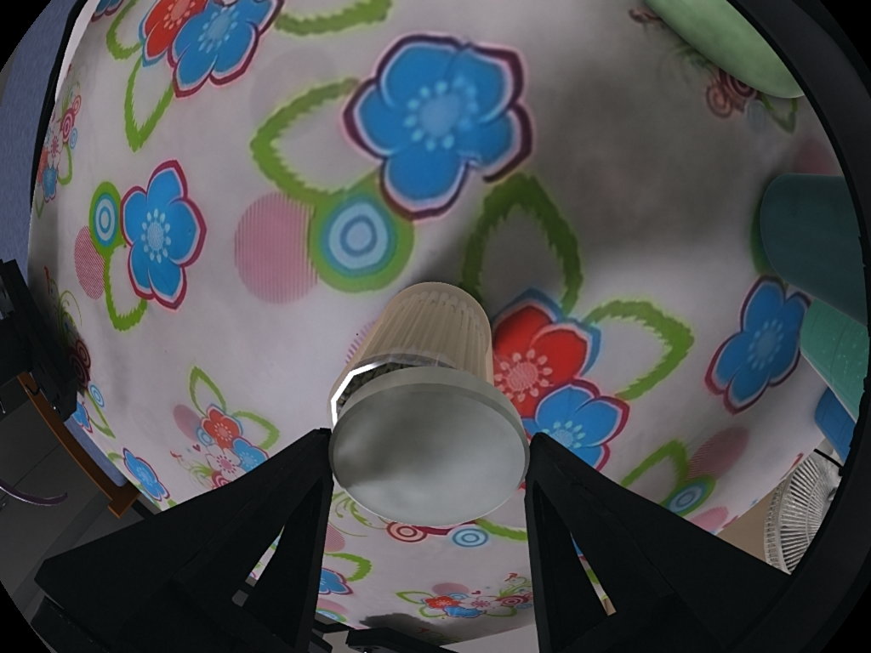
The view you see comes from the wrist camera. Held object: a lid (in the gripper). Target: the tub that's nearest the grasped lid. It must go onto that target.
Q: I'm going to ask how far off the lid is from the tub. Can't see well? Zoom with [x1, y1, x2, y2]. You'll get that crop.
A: [230, 260, 570, 600]
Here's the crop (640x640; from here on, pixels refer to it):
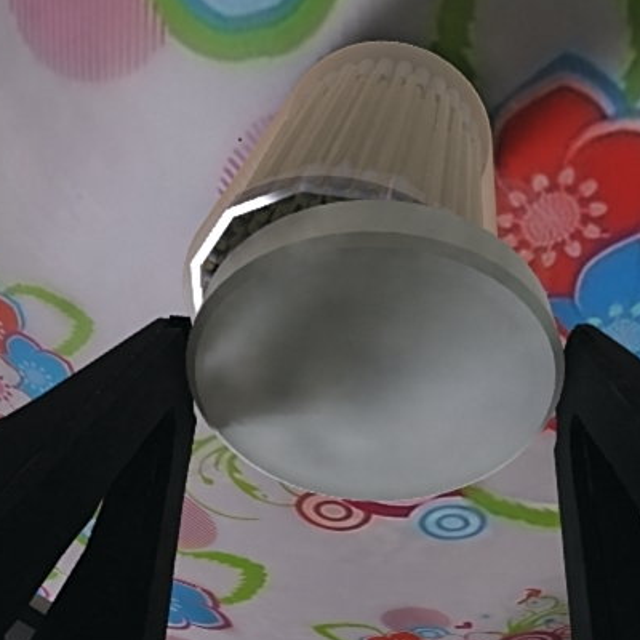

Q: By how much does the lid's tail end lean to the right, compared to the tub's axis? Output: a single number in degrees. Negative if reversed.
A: 6.4

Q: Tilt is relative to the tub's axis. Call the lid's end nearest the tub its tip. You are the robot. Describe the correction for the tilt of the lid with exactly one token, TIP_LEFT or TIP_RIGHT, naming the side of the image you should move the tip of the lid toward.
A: TIP_RIGHT

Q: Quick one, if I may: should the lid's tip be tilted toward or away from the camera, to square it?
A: Toward

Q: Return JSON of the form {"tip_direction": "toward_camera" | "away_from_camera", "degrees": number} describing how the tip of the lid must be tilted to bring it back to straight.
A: {"tip_direction": "toward_camera", "degrees": 1.7}

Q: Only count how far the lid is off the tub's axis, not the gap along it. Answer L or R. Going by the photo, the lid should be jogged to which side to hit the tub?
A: L

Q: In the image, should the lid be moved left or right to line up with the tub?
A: Left

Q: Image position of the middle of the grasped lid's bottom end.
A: (376, 355)

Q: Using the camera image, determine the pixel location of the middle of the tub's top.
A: (336, 321)

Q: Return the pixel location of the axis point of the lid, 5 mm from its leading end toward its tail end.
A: (376, 378)

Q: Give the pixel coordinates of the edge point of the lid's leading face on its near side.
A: (416, 201)

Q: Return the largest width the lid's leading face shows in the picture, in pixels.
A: 355

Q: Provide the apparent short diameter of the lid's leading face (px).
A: 264

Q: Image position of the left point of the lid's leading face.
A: (198, 323)

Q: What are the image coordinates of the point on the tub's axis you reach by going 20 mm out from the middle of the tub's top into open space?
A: (311, 409)

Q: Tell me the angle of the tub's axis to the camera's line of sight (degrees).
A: 40.9

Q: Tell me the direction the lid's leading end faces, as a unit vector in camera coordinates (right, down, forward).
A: [0.00, -0.37, 0.93]

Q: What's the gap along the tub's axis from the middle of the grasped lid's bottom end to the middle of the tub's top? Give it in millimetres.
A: 6.9 mm

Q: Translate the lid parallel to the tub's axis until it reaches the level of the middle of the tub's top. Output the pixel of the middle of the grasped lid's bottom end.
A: (382, 327)

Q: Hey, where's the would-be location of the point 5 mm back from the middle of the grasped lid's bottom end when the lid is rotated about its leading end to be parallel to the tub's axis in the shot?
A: (372, 378)

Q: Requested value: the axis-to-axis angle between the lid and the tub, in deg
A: 6.7

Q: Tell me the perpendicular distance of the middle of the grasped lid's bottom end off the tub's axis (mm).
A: 7.5
